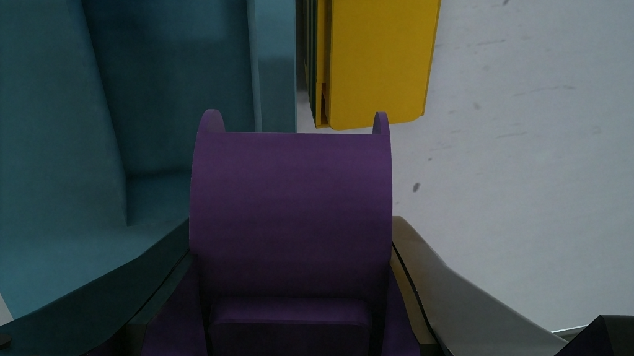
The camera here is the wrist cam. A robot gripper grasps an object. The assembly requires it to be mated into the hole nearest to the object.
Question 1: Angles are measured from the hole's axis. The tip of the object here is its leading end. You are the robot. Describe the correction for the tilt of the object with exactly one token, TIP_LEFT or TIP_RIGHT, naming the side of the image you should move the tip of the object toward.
TIP_LEFT

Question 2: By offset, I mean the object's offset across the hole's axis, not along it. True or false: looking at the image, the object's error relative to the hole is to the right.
True

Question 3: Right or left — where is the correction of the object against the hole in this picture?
Left

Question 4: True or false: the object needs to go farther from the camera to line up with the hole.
False

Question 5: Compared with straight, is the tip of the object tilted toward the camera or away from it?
The tip is tilted 2° away from the camera.

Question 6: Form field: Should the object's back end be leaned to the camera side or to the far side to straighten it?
The back end should be leaned 2° to the far side.
